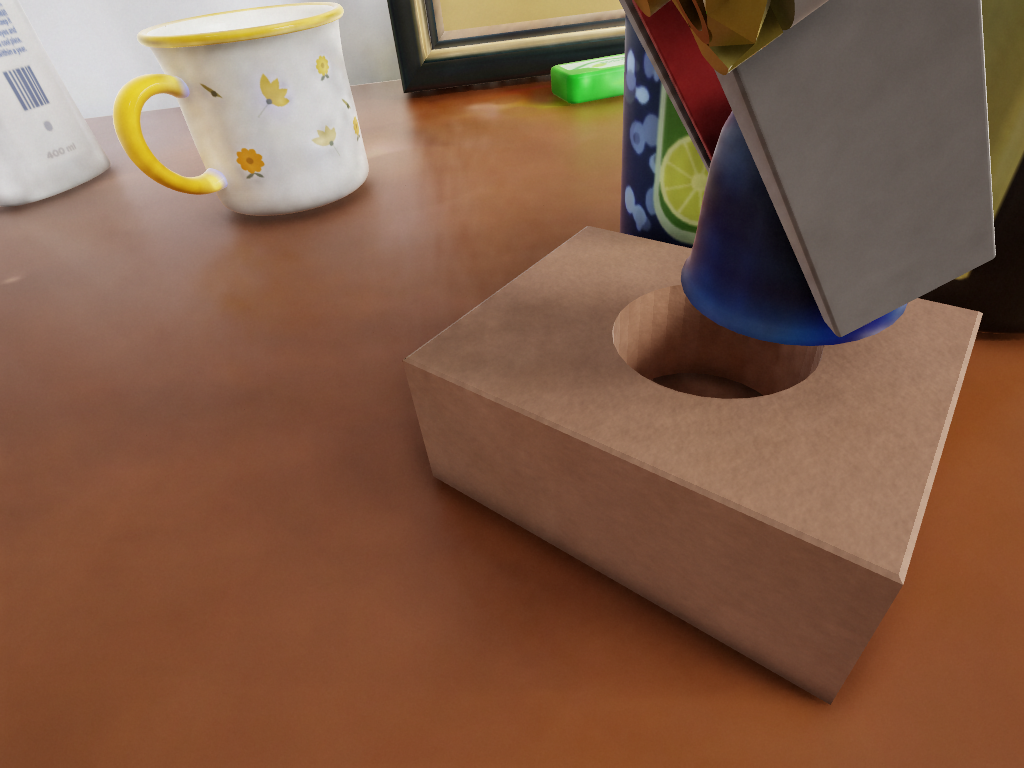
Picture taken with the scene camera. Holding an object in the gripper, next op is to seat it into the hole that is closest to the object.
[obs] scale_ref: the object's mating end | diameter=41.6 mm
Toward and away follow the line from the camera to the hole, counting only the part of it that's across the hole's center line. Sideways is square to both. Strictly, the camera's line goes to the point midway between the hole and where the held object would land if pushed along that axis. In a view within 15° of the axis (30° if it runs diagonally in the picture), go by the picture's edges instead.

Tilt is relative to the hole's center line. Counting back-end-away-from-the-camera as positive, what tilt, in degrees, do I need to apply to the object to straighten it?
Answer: 5 degrees
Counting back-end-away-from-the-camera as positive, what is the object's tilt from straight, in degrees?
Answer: -5 degrees
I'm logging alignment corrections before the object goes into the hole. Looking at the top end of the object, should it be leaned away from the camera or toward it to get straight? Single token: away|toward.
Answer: away
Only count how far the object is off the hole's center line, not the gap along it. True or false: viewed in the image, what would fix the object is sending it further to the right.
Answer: False
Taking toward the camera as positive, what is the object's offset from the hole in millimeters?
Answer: 3.0 mm
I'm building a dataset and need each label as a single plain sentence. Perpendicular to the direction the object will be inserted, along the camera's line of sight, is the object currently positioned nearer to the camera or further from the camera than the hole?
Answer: It is positioned nearer to the camera.
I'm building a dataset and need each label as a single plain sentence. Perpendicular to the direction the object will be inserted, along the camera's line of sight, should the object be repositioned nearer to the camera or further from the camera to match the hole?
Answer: It should be repositioned further from the camera.
